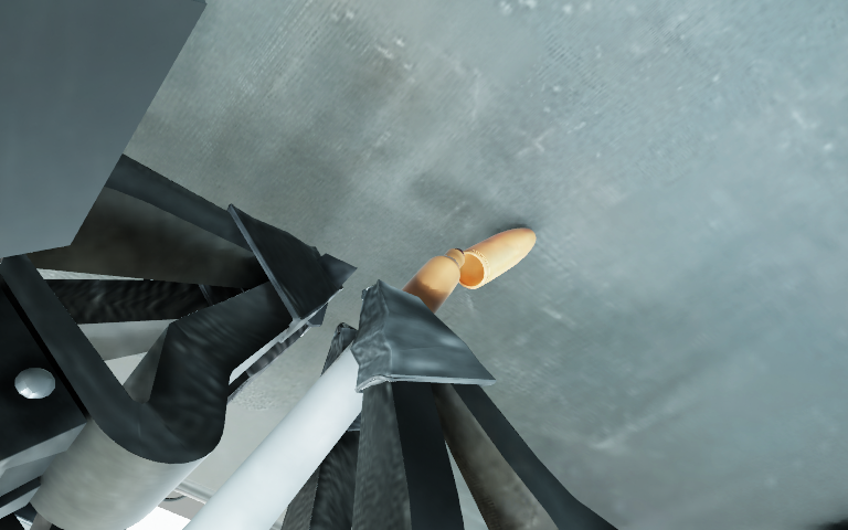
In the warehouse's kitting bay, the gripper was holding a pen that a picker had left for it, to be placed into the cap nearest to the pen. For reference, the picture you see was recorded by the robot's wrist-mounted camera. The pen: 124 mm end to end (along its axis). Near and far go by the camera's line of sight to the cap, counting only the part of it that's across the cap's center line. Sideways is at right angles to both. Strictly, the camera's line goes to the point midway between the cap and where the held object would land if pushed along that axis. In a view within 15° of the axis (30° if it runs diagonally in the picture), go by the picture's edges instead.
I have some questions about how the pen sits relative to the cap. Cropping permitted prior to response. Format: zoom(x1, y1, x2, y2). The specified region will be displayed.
zoom(360, 200, 500, 340)
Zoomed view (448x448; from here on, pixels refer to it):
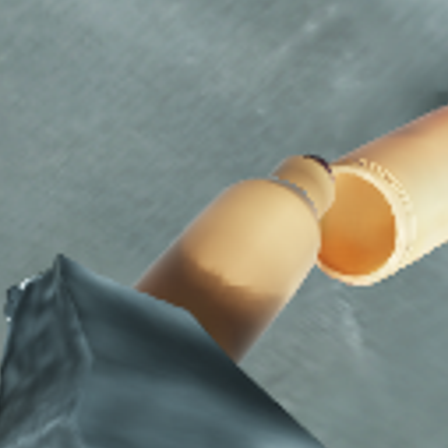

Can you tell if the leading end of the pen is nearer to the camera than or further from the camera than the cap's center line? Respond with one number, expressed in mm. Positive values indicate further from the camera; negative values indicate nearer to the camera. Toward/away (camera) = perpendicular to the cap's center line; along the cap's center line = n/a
-5.7

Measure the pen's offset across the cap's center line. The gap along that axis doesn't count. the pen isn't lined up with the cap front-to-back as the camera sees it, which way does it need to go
back, away from the camera

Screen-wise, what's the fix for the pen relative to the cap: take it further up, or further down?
Take it further down on the screen.

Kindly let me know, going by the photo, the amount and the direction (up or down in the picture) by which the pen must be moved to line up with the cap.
Down, 6.8 mm

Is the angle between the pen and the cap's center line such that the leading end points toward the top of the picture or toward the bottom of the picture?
Up

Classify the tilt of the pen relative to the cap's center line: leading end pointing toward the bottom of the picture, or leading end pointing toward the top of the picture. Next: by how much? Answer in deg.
14 degrees up

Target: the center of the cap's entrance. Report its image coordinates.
[348, 225]

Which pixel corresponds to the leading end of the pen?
[322, 163]

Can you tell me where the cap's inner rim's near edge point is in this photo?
[390, 203]

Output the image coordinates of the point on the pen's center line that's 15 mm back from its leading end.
[260, 236]

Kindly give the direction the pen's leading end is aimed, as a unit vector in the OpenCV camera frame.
[0.43, -0.47, 0.77]

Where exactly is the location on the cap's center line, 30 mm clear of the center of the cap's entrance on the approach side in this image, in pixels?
[193, 312]

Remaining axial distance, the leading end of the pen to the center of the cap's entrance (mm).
7.9 mm

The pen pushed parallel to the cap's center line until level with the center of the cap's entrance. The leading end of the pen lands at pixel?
[359, 144]

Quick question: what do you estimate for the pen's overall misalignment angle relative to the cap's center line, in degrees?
14
